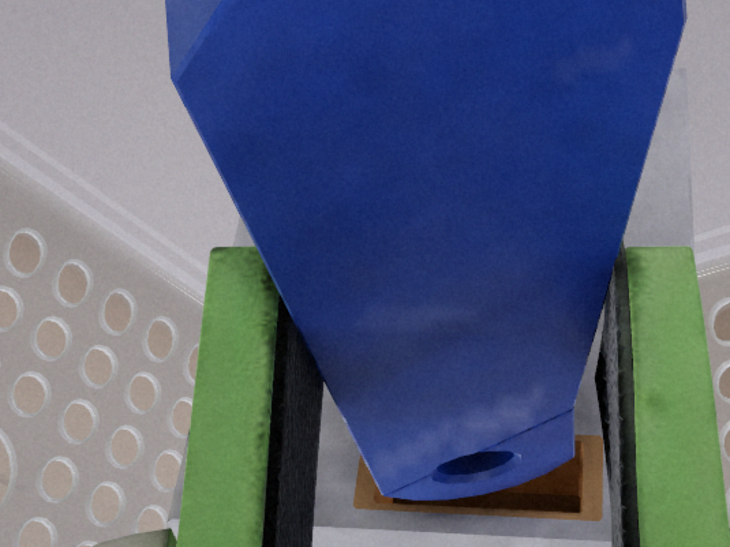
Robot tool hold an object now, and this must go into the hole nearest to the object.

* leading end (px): [474, 467]
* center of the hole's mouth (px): [479, 471]
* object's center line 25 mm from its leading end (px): [467, 400]
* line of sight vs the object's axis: 17 degrees
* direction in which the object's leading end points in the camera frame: [0.03, 0.51, 0.86]
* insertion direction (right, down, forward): [0.04, 0.63, 0.78]
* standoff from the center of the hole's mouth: 2.7 mm
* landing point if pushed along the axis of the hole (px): [475, 476]
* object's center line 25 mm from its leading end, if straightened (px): [465, 369]
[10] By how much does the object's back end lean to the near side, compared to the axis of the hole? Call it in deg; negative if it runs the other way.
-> 8
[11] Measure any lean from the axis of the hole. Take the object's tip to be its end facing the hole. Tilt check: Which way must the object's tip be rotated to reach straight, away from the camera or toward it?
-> The tip must be rotated 8° toward the camera.
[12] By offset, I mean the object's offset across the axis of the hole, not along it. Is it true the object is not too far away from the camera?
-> Yes
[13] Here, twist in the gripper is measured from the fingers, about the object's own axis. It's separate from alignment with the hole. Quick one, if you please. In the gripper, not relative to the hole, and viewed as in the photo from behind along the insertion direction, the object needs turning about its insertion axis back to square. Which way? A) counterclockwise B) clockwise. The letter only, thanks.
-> B
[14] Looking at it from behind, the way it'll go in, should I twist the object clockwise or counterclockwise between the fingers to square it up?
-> clockwise
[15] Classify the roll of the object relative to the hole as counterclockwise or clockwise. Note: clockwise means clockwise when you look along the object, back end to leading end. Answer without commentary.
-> counterclockwise
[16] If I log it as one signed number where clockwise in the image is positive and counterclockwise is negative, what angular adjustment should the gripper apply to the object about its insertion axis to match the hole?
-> 14°
